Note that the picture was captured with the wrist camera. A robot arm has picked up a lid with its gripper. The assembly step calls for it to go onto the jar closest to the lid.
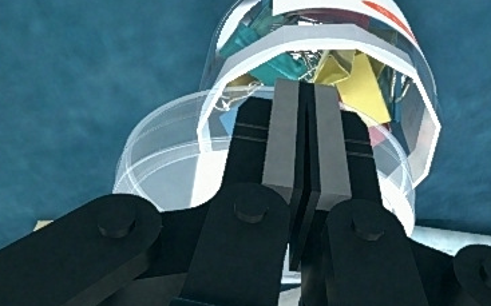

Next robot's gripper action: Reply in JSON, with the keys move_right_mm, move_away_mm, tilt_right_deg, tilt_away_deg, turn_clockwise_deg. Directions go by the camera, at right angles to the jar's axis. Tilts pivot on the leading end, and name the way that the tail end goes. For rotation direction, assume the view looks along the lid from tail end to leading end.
{"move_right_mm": 19.3, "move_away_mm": -0.3, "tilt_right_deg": 3, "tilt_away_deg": -14, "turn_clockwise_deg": 0}

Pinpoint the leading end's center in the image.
(264, 184)

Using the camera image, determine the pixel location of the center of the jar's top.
(315, 153)

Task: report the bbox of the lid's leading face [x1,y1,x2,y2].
[124, 84, 409, 244]

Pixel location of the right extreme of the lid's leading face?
(407, 188)

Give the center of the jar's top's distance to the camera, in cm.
17.8 cm

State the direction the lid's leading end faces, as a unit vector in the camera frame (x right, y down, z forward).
[0.08, -0.83, 0.56]

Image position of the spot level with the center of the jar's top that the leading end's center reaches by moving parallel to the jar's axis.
(265, 155)

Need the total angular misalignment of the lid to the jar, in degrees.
14
